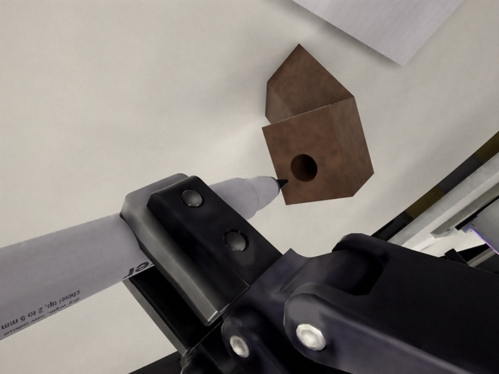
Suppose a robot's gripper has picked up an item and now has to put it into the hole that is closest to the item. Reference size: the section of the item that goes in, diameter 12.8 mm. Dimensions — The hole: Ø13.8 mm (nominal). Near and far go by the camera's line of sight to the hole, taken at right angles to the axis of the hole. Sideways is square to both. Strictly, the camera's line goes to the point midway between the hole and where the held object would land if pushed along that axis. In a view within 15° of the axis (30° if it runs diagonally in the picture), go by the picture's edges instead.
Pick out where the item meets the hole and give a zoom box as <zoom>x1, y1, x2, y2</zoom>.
<zoom>220, 100, 360, 240</zoom>
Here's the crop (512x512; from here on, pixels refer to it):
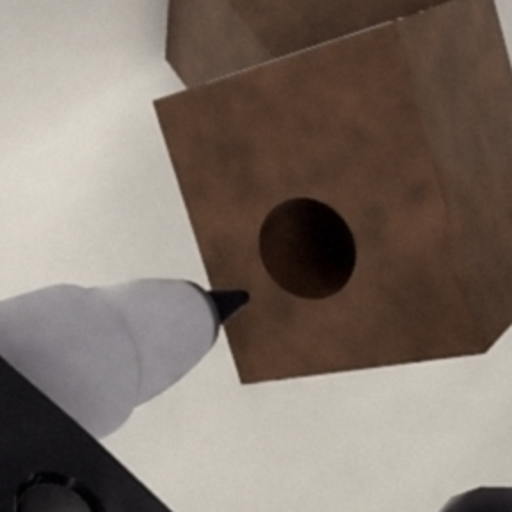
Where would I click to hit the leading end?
[234, 299]
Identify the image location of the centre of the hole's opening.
[306, 249]
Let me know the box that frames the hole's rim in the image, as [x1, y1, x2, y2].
[259, 197, 355, 299]
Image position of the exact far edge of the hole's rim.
[268, 273]
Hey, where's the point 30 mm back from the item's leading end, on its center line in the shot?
[59, 368]
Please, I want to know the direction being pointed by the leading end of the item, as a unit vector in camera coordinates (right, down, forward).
[0.66, -0.24, 0.72]
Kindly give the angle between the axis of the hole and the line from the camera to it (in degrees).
30°
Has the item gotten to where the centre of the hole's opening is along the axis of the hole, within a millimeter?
no
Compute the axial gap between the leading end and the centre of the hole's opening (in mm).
20 mm
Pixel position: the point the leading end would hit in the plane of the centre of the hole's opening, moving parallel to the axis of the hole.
[309, 251]
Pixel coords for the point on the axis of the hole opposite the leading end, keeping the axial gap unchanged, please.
[231, 297]
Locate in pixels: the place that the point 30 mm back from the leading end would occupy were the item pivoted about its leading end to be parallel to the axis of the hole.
[88, 394]
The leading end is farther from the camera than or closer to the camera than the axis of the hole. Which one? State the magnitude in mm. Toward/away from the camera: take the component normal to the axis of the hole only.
0 mm
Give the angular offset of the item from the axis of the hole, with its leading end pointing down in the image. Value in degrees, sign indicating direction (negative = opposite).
7
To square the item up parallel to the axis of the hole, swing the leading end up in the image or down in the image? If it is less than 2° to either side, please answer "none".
up
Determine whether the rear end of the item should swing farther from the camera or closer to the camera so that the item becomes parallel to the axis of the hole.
closer
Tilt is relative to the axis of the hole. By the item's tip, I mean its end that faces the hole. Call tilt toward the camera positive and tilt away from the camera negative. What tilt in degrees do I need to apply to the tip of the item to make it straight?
-3°
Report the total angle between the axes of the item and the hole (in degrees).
8°
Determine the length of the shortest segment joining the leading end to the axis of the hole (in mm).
1 mm
